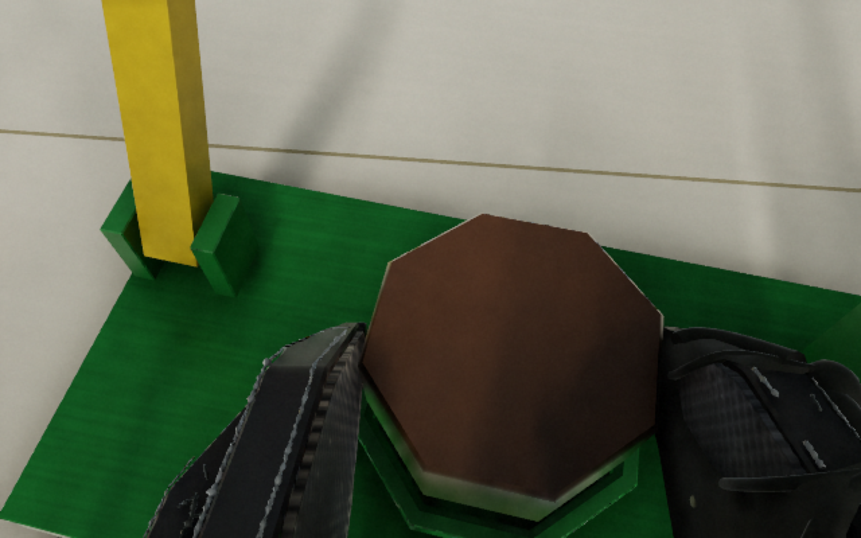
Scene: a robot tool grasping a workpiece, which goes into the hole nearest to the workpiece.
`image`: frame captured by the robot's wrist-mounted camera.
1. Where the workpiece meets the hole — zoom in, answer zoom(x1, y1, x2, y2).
zoom(220, 8, 750, 538)
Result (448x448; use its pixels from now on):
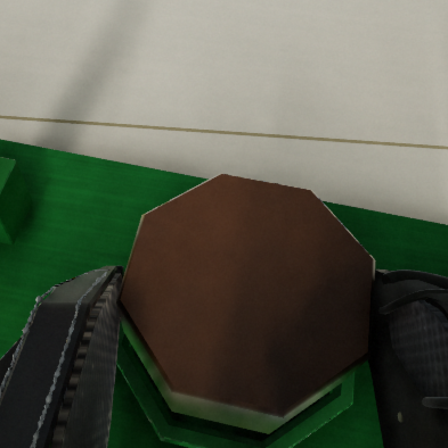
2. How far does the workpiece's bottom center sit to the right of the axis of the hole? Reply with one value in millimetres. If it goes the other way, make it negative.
-0.2
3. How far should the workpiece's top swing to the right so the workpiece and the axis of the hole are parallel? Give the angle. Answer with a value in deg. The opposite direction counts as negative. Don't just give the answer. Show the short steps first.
Bottom at [239, 314]
10 mm back along its center line: [244, 295]
If it were straight, that would be at [244, 294]
The difference has a component of 0.1 px to the left
At about 5.33 px/mm, that's 0.1 / 5.33 = 0.0 mm
Its top leans asin(0.0 / 10) = 0° that way
So: 0
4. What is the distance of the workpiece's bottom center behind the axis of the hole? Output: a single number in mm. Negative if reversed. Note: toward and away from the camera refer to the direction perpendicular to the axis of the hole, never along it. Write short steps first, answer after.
Bottom at [239, 314], hole at [236, 326]
Gap along the axis ≈ 12.6 mm
Pushed straight in, it lands at [233, 334]
Its miss has a component of 8.8 px toward the viewer
Scale that way ≈ 4.18 px/mm
Offset = 8.8 / 4.18 = 2.1 mm
So: -2.1
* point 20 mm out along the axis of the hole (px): [246, 290]
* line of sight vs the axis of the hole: 21°
